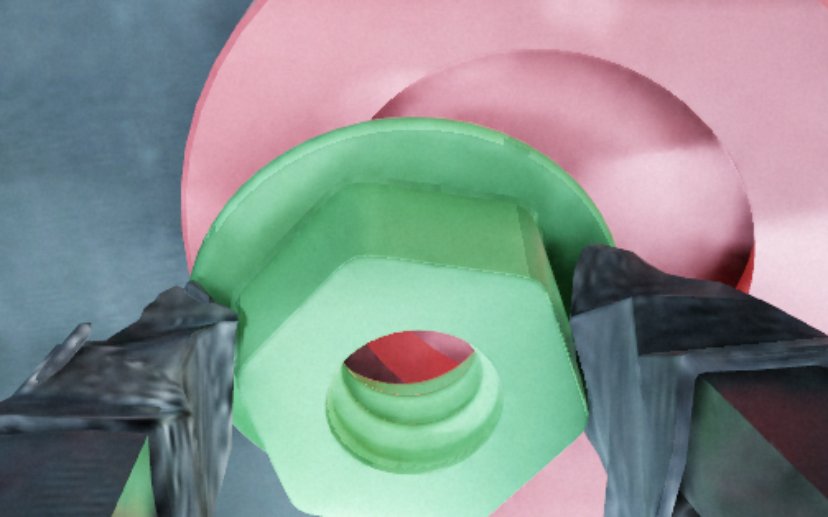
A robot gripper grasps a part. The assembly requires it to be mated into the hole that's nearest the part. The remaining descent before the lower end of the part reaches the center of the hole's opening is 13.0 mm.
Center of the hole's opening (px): [536, 252]
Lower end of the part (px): [403, 306]
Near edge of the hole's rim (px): [600, 58]
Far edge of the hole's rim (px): [480, 421]
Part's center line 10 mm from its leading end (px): [411, 379]
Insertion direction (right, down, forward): [0.22, -0.57, 0.79]
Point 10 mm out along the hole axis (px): [521, 310]
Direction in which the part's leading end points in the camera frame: [-0.01, -0.64, 0.77]
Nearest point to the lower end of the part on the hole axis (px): [516, 328]
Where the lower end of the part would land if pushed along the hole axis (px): [430, 232]
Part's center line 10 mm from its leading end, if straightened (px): [380, 371]

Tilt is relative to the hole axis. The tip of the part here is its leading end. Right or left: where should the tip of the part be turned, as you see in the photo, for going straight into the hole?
right

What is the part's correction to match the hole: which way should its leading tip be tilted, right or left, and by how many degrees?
Right, 13.9 degrees

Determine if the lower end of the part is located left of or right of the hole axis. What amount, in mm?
Left, 9.0 mm

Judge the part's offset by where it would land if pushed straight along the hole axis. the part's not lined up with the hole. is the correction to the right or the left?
to the right
